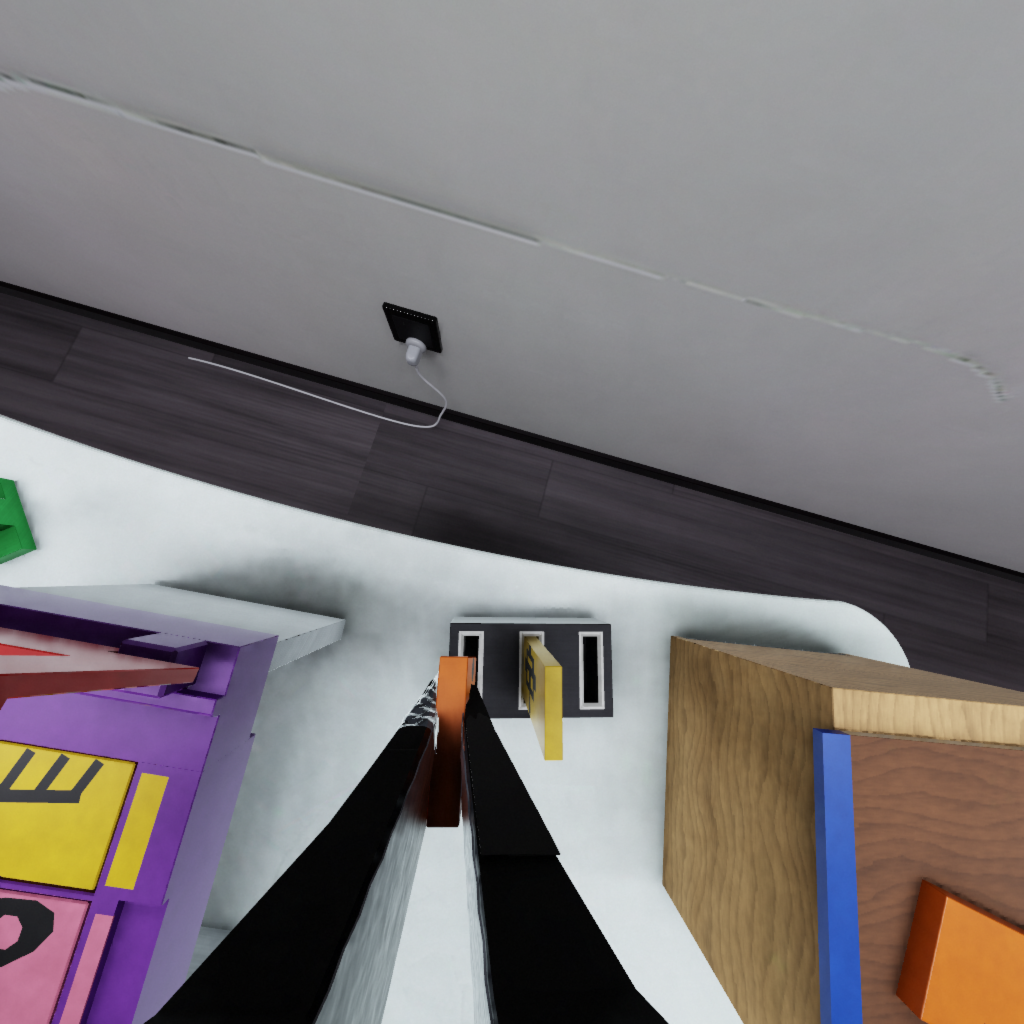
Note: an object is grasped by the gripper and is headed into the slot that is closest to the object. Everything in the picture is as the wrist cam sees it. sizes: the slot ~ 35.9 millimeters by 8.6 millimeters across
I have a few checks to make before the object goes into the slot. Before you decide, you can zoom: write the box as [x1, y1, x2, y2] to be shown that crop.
[290, 600, 710, 1020]
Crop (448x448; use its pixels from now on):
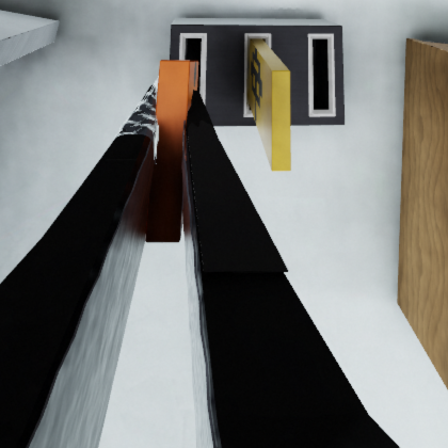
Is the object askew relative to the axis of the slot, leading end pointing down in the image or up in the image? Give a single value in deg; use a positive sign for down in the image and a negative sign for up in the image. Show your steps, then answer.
Leading end at (188, 103)
50 mm back along its center line: (181, 118)
If it were straight, that would be at (181, 155)
The difference has a component of 35.3 px up in the image
At about 3.51 px/mm, that's 35.3 / 3.51 = 10.1 mm
Its rear end leans asin(10.1 / 50) = 12° that way, so its leading end points down in the image
So: 12
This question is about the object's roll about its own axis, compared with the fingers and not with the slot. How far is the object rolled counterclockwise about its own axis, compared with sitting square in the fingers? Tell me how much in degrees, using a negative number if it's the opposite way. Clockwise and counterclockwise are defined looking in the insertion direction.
-1
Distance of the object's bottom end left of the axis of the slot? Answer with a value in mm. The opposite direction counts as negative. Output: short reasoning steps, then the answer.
Leading end at (188, 103), slot at (192, 74)
Gap along the axis ≈ 35.8 mm
Pushed straight in, it lands at (191, 80)
Its miss has a component of 0.9 px left
Scale that way ≈ 1.95 px/mm
Offset = 0.9 / 1.95 = 0.5 mm
So: 0.5
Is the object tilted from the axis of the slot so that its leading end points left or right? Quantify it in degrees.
0°
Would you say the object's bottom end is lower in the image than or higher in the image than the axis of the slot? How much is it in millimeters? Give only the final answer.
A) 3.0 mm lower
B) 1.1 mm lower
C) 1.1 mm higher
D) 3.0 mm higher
A
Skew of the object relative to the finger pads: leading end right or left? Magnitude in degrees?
0°
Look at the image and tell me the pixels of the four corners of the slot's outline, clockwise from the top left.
(183, 36), (203, 36), (201, 113), (180, 113)
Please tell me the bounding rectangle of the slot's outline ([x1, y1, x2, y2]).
[180, 36, 203, 113]
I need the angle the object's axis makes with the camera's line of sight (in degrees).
6°
